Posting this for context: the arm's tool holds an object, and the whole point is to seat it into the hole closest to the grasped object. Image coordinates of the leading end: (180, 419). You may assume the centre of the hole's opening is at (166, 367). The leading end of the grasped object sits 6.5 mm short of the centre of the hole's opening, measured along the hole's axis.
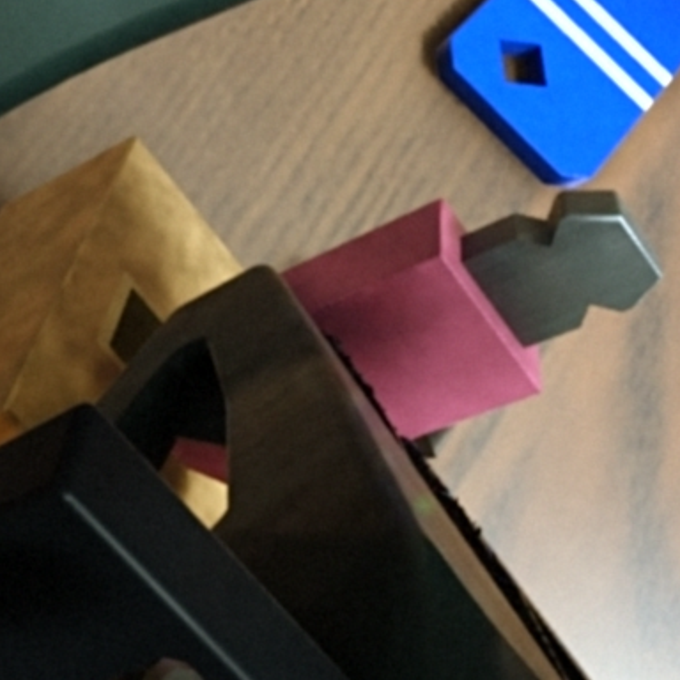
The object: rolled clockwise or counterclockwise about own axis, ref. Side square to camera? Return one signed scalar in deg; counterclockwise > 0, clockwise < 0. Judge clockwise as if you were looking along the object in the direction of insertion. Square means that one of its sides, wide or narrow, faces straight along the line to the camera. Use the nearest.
+34.0
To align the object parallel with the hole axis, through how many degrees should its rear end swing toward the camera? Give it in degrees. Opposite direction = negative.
-0.1
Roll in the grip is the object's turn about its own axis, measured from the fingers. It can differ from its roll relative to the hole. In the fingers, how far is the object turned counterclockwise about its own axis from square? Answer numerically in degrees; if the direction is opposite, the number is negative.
-1.4
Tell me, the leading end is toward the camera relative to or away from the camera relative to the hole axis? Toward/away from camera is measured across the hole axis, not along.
toward
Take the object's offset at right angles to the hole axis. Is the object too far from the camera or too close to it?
Too close to the camera, by 10.7 mm.
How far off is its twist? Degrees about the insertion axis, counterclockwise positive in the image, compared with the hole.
-2.6
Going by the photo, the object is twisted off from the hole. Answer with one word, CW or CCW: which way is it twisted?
CW
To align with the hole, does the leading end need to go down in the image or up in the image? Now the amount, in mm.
up, 6.9 mm
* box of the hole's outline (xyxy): [108, 286, 217, 450]
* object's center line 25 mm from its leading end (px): (348, 351)
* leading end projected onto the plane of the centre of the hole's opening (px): (140, 434)
